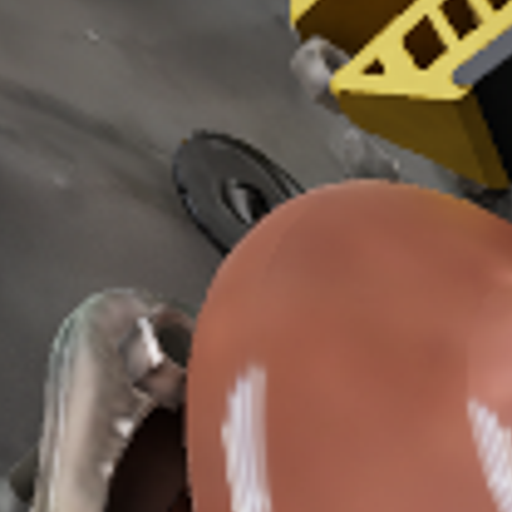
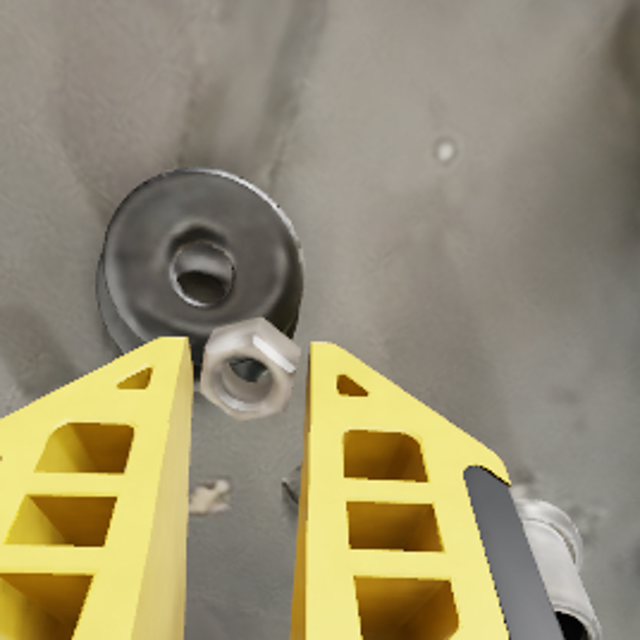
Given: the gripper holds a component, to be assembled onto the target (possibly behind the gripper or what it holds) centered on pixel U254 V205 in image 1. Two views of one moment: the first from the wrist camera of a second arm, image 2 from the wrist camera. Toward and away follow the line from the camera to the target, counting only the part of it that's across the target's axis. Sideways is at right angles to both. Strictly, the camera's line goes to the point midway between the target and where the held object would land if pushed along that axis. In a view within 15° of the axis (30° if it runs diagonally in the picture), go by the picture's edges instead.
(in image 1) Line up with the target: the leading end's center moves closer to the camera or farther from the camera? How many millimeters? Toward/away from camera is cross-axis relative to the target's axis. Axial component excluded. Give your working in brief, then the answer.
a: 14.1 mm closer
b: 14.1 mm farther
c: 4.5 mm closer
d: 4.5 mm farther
Image 1: leading end at [318, 83], target at [254, 205]
Image 2: leading end at [253, 360], target at [202, 275]
Let g be the gap along the axis, d the offset away from image 1's camera, and s the offset downward in image 1
s ≈ -8.5 mm
In image 1 it looks 33.6 mm out along the axis: 0.82 g + 0.58 d + 0.01 s = 33.6
In image 2 it looks 15.7 mm across the axis (right is positive): 0.98 d - 0.22 s = 15.7
Solving: g = 31.1 mm, d = 14.1 mm
Answer: a
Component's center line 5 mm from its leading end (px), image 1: [331, 72]
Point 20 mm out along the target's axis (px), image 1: [299, 159]
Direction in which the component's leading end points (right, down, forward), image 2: [0.10, -0.53, 0.84]
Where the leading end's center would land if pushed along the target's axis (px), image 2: [275, 302]
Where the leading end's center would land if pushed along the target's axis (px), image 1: [249, 156]
